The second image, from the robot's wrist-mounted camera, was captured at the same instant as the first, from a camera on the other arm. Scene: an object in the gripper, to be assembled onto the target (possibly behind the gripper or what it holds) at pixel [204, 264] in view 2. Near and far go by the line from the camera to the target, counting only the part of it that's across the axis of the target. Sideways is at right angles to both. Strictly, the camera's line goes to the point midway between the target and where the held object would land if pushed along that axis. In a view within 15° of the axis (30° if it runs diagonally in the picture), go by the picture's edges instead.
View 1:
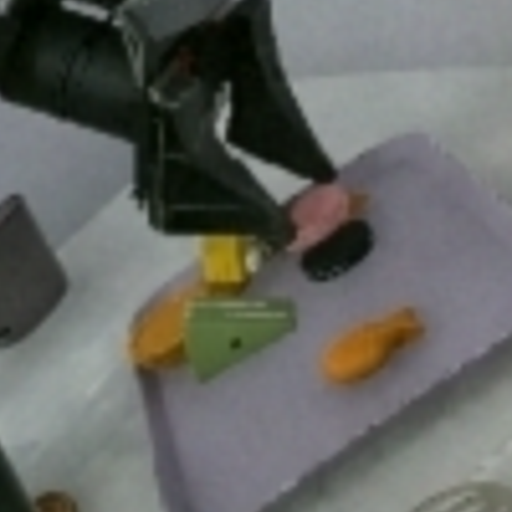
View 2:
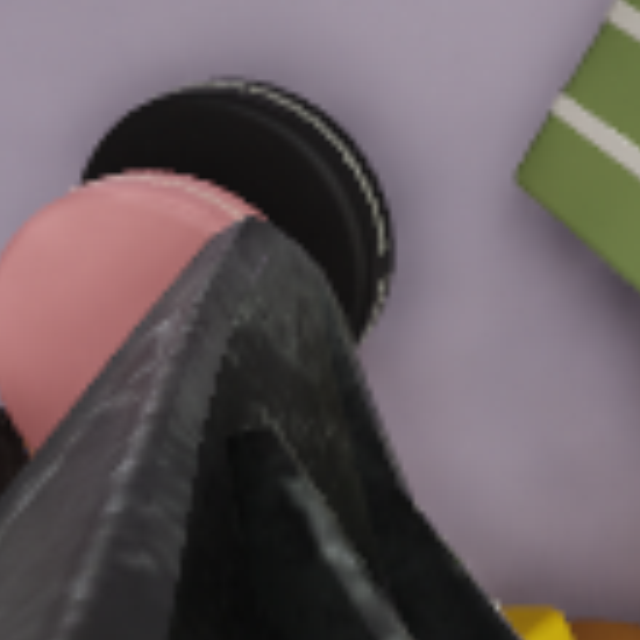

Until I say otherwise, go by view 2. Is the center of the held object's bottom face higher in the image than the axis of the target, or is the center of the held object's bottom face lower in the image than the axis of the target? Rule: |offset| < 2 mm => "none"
lower
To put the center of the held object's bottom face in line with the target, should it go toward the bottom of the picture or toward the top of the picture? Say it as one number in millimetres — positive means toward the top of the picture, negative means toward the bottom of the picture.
+4.9
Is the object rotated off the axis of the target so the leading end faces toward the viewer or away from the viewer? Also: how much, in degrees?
7 degrees away
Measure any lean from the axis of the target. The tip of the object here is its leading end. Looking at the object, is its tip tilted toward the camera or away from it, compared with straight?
away
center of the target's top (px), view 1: [333, 242]
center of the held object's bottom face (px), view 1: [317, 223]
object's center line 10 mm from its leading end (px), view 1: [309, 211]
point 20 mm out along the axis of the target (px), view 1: [319, 215]
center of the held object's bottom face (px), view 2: [166, 338]
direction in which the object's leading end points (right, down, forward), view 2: [0.48, -0.39, 0.78]
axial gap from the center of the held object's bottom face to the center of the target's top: 14.2 mm
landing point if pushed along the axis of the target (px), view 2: [217, 298]
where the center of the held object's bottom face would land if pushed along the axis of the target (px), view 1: [327, 242]
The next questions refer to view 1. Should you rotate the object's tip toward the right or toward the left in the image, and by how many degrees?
Toward the left, 5°
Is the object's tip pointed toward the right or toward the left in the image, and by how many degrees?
Toward the right, 5°
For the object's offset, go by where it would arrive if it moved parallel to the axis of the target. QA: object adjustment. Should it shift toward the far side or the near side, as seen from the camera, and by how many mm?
Near side, 4.3 mm
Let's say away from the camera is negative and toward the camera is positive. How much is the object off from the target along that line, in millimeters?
-4.3 mm
